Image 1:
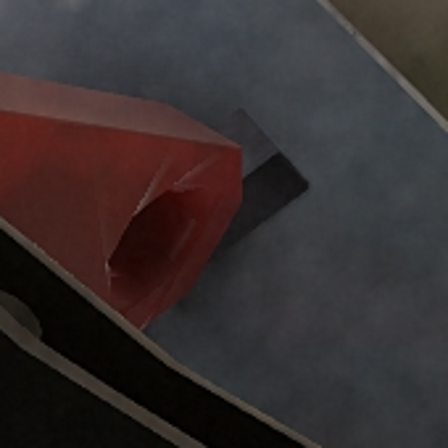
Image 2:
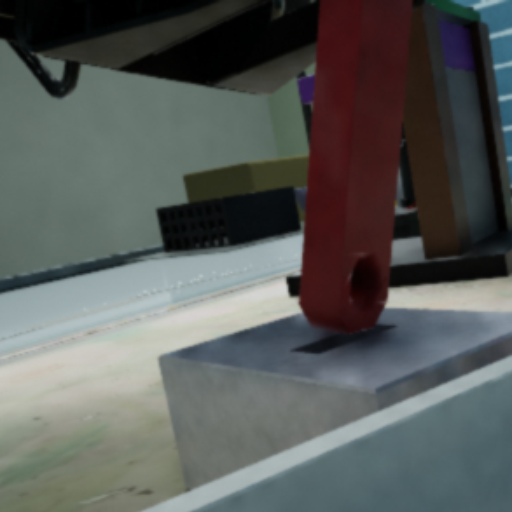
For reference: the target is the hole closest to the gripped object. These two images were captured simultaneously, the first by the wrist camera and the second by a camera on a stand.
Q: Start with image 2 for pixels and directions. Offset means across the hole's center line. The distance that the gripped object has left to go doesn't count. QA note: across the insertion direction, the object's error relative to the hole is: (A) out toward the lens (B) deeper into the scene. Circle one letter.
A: B
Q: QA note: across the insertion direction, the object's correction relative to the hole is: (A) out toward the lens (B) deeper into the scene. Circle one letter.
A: A
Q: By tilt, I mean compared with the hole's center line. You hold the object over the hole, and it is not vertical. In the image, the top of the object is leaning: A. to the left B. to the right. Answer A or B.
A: B
